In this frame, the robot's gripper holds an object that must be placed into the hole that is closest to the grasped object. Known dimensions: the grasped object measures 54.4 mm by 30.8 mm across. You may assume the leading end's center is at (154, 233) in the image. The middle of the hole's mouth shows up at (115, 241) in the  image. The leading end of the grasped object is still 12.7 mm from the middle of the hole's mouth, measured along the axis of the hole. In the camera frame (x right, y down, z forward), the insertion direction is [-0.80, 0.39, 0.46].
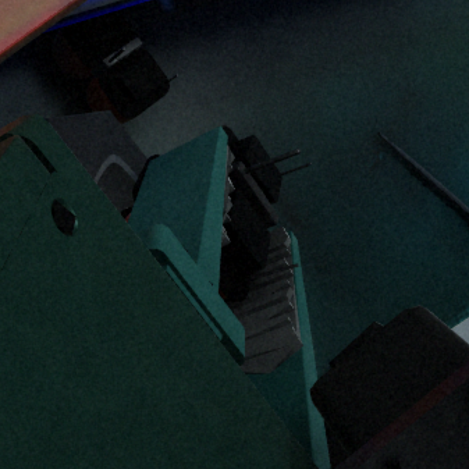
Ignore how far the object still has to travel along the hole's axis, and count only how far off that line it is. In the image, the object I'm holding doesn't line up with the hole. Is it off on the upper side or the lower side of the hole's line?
lower
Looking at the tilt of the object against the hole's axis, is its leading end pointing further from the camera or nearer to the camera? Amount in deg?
1° further
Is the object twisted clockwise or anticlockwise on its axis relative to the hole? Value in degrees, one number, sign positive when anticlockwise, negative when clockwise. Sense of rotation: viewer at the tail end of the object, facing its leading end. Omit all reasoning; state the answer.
-2
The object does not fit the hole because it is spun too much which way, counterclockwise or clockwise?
clockwise
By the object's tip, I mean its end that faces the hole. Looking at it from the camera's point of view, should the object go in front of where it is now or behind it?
front
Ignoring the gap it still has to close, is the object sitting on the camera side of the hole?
No
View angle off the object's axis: 56°
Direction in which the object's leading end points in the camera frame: [-0.79, 0.38, 0.48]
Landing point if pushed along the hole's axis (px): (123, 244)
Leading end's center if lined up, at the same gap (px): (147, 229)
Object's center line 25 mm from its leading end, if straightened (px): (220, 208)
